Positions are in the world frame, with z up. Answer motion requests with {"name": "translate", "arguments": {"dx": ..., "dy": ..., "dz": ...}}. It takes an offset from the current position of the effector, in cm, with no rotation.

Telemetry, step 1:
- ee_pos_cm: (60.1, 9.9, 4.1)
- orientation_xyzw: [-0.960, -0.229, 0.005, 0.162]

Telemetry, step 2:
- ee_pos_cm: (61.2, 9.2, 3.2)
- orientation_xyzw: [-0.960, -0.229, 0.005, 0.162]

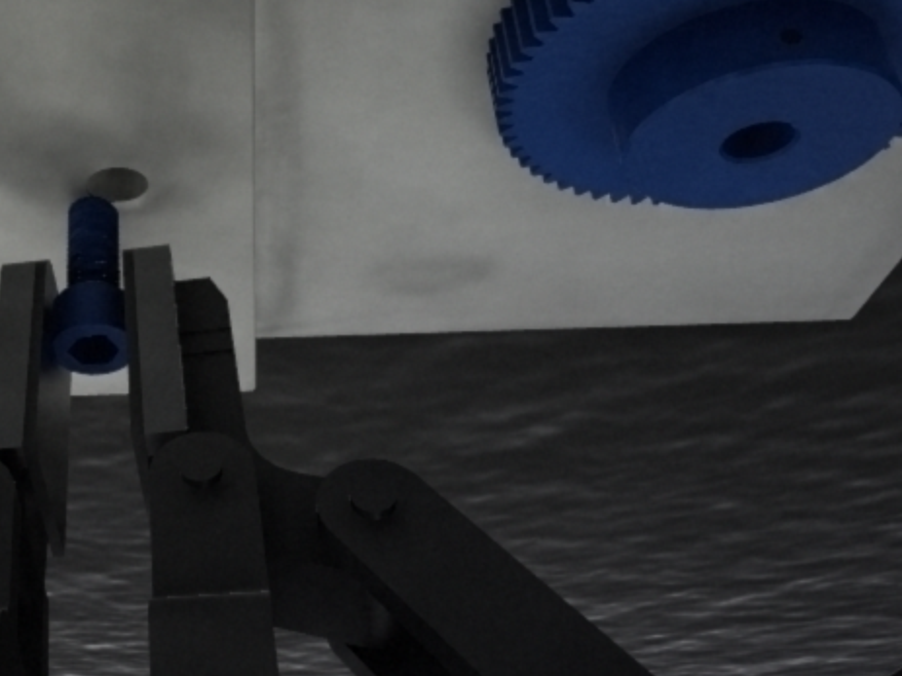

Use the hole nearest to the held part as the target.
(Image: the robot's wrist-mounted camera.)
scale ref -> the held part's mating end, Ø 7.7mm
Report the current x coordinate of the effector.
61.2 cm
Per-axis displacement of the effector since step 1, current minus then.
(1.1, -0.7, -0.9)
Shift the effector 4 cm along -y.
{"name": "translate", "arguments": {"dx": 0.0, "dy": -4.0, "dz": 0.0}}
